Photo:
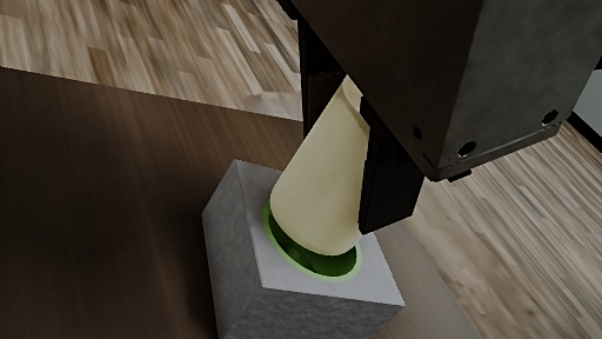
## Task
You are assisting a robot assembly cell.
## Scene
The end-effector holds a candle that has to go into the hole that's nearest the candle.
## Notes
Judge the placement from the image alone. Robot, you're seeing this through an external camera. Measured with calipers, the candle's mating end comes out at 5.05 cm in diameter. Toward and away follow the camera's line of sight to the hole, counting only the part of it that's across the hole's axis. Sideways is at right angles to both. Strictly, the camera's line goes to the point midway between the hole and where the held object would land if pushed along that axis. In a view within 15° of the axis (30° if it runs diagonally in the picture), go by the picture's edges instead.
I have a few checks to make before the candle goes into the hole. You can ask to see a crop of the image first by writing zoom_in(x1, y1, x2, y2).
zoom_in(240, 90, 450, 300)
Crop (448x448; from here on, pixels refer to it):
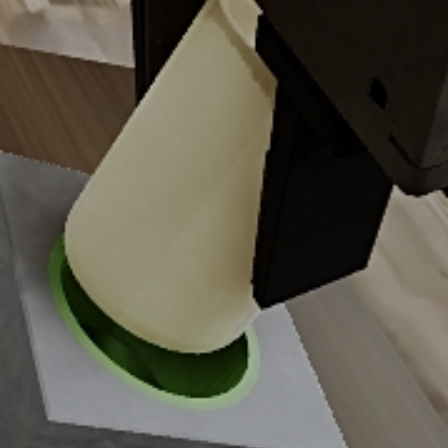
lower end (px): (153, 274)
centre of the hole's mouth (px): (157, 308)
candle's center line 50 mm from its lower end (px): (264, 124)
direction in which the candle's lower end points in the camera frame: [-0.48, 0.71, 0.52]
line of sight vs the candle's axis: 55°
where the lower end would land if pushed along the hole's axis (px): (149, 279)
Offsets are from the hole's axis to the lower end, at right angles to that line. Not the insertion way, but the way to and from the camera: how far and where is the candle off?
7.4 mm too far from the camera
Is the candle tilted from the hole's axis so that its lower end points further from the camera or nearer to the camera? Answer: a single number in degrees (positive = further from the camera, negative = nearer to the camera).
1
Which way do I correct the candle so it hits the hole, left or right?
right
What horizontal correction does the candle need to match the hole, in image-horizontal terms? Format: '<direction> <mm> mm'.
right 5.7 mm
